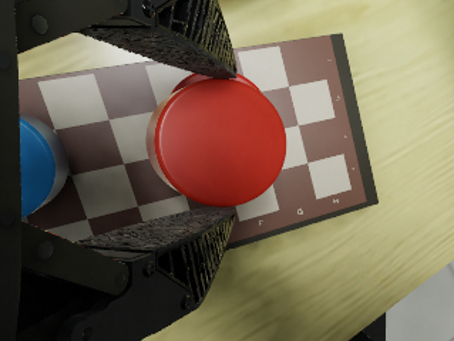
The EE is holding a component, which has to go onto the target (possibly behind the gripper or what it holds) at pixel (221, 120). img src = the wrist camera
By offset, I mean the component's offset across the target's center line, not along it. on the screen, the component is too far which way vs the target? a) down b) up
a

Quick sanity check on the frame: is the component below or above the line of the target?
Below

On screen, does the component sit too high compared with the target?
No

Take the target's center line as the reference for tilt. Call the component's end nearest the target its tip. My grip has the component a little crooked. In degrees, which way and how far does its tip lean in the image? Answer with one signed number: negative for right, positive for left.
7.7°

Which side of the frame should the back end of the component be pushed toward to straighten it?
Left

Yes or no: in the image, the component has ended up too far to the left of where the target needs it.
Yes

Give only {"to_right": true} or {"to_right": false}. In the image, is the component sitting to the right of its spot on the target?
{"to_right": false}

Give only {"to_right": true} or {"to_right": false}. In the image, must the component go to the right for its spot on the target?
{"to_right": true}
